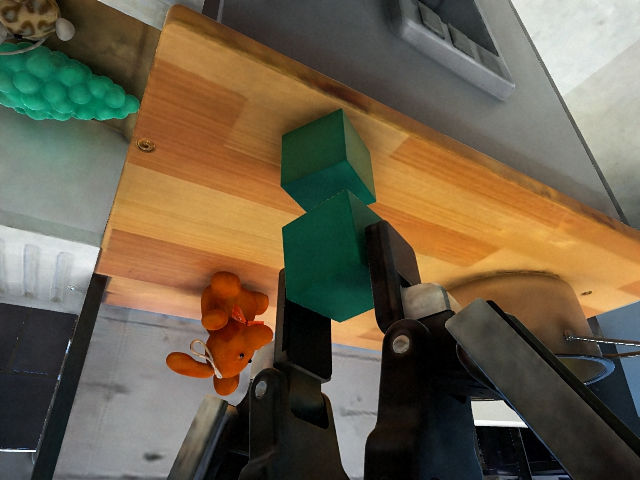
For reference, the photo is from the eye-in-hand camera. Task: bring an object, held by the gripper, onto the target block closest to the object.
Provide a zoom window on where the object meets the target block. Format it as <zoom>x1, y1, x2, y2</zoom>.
<zoom>170, 30, 480, 340</zoom>
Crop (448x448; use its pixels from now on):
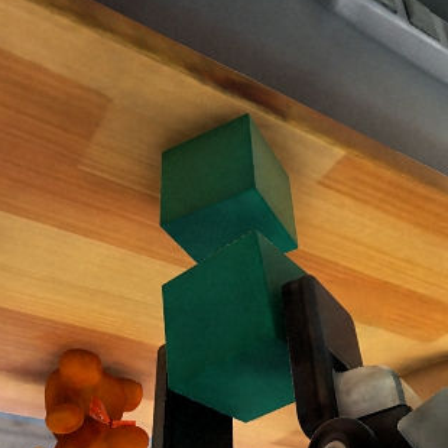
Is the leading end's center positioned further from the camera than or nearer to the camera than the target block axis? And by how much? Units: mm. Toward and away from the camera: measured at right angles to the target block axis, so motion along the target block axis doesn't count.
Nearer, 6.5 mm
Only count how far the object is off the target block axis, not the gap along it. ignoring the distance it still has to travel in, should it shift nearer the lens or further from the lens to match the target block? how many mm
further from the lens, 6.5 mm
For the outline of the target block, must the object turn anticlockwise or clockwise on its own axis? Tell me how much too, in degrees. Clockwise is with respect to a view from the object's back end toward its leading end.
Clockwise, 9 deg
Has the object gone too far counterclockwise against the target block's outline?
Yes
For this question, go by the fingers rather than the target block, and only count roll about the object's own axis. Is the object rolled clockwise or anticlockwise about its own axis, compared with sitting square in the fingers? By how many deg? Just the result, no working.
Anticlockwise, 1 deg
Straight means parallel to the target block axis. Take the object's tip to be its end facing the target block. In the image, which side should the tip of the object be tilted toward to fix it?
Right
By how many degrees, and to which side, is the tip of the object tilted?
5° to the left
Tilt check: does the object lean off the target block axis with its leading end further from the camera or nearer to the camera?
Further
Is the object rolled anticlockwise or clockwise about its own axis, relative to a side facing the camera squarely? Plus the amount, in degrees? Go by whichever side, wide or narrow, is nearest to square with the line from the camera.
Anticlockwise, 31 deg
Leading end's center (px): (241, 283)
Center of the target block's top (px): (231, 238)
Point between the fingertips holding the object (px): (249, 323)
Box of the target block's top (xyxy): [157, 187, 300, 280]
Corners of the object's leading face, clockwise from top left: (160, 284), (254, 227), (319, 282), (231, 328)
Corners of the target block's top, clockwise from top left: (157, 226), (254, 187), (300, 249), (211, 280)
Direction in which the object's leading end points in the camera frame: [-0.11, -0.81, 0.58]
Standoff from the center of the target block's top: 20.0 mm
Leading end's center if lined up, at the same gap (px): (234, 297)
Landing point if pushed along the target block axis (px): (237, 222)
